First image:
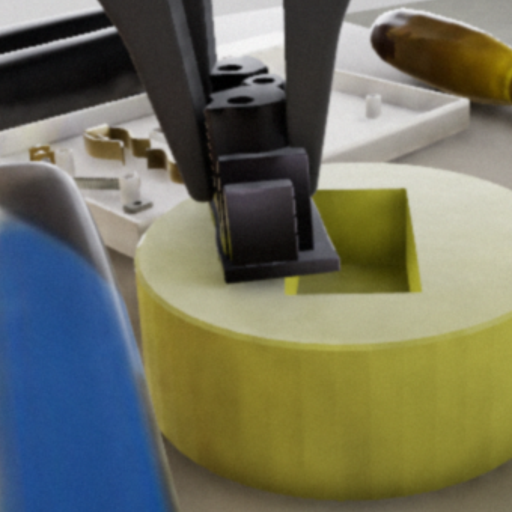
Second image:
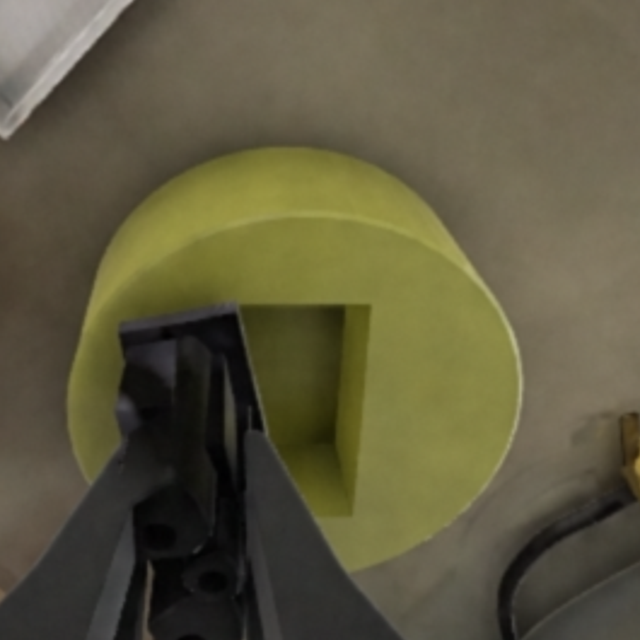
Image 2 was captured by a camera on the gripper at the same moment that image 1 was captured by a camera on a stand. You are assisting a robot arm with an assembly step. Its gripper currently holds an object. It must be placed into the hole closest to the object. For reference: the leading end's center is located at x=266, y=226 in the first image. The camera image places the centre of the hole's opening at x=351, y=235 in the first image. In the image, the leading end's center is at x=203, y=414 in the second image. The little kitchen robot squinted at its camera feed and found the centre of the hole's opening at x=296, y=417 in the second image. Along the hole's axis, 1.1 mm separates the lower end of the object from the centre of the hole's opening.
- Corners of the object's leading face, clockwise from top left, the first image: x=204, y=188, x=300, y=179, x=340, y=272, x=222, y=285
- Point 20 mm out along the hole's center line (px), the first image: x=349, y=126
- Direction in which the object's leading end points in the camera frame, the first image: [0.01, 0.94, 0.33]
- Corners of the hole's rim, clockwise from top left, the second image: x=232, y=304, x=373, y=303, x=352, y=517, x=227, y=518
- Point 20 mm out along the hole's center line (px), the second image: x=316, y=528
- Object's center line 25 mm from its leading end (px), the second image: x=205, y=565
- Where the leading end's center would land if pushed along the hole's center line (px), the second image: x=203, y=409
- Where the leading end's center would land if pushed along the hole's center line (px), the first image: x=266, y=232
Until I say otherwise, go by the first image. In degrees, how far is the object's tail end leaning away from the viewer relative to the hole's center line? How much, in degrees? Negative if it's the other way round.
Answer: -1
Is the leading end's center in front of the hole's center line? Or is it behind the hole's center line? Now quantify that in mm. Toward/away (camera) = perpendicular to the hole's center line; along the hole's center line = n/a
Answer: Behind, 2.7 mm
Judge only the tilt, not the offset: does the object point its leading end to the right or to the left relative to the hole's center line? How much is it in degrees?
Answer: 0°
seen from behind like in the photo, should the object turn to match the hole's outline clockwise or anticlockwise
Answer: clockwise
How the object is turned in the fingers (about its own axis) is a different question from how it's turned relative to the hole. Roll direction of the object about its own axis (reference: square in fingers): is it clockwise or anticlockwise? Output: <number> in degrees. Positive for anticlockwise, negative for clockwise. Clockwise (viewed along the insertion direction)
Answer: 12
